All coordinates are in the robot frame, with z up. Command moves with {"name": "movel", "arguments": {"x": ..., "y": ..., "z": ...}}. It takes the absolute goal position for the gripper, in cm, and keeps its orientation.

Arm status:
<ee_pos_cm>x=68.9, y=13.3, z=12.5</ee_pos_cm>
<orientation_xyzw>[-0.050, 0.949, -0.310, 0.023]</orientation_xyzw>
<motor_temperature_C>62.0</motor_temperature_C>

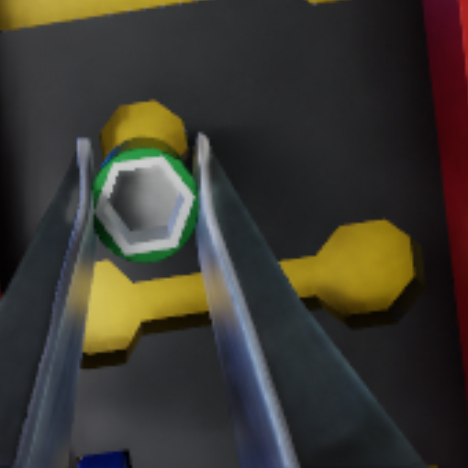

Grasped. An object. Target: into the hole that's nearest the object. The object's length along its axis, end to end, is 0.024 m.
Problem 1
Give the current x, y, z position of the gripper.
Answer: x=68.9, y=13.3, z=12.5
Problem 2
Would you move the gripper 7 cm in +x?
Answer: {"name": "movel", "arguments": {"x": 75.9, "y": 13.3, "z": 12.5}}
